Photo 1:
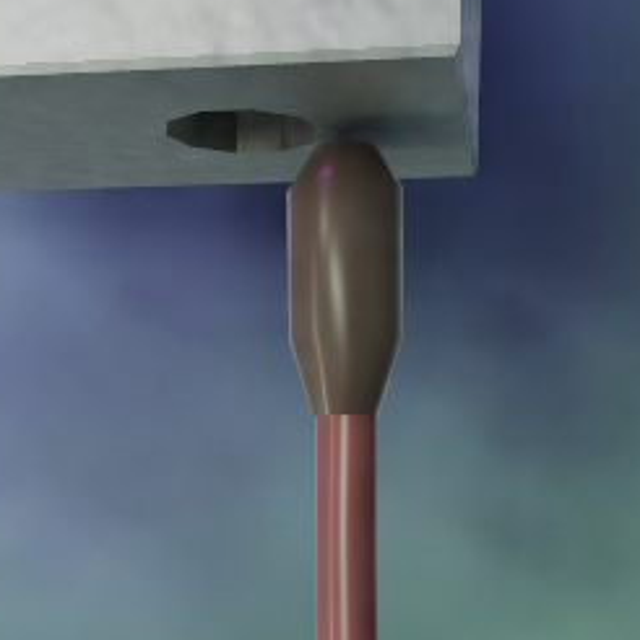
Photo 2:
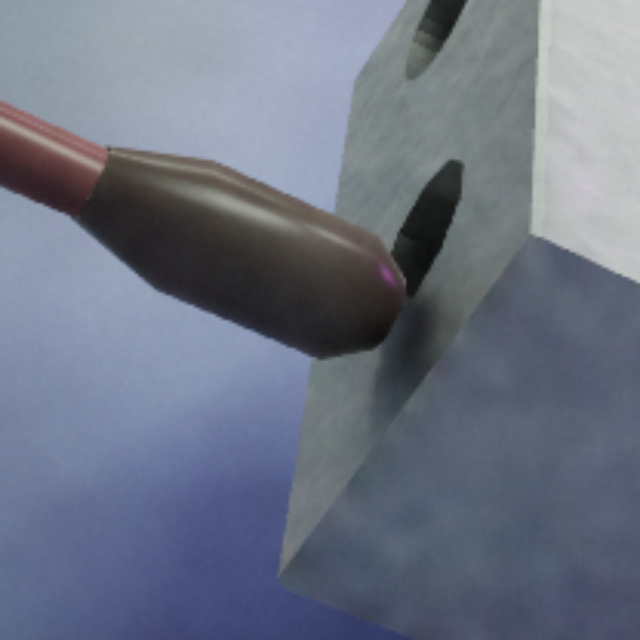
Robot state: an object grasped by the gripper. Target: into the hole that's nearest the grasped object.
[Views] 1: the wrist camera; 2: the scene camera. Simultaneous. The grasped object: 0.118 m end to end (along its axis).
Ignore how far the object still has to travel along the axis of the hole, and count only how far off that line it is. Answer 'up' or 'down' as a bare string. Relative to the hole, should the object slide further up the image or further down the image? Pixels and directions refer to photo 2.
up

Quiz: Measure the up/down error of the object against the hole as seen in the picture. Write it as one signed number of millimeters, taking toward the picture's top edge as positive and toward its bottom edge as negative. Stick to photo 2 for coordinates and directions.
-5.1 mm

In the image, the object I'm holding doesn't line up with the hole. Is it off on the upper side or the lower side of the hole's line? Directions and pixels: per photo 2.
lower

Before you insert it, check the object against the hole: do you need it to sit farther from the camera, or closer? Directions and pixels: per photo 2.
Farther

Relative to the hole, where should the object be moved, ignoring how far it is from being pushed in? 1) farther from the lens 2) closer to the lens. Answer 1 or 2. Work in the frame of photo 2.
1
